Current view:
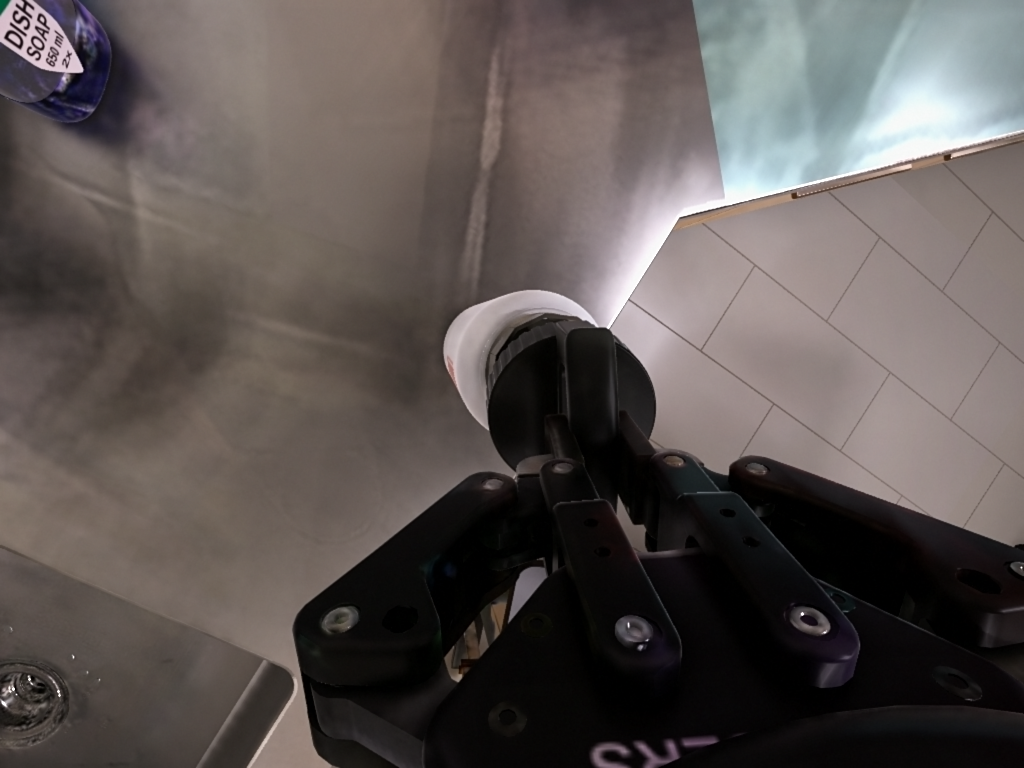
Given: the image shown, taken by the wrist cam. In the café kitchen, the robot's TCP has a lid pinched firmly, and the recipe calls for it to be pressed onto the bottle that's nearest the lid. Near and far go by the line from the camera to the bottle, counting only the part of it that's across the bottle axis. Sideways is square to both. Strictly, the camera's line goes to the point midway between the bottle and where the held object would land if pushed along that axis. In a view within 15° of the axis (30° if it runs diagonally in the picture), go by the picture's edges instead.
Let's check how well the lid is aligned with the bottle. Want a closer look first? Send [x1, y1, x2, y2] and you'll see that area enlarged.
[400, 270, 690, 560]
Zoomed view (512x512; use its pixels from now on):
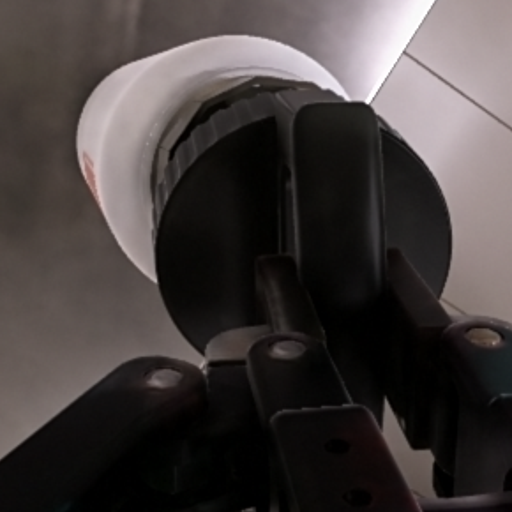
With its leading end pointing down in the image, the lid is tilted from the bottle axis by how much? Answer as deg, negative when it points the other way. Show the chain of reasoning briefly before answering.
Leading end at (290, 225)
50 mm back along its center line: (329, 314)
If it were straight, that would be at (363, 264)
The difference has a component of 59.9 px down in the image
At about 5.16 px/mm, that's 59.9 / 5.16 = 11.6 mm
Its back end leans asin(11.6 / 50) = 13° that way, so its leading end points up in the image
=> -13
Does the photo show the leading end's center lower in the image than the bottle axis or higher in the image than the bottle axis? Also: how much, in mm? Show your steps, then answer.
Leading end at (290, 225), bottle at (274, 189)
Gap along the axis ≈ 25.7 mm
Pushed straight on, it lands at (264, 211)
Its miss has a component of 24.2 px down in the image
Scale that way ≈ 3.6 px/mm
Offset = 24.2 / 3.6 = 6.7 mm
=> lower, 6.7 mm
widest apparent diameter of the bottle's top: 222 px
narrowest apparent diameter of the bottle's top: 211 px
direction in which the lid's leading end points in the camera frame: [-0.05, -0.32, 0.95]
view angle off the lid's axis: 22°
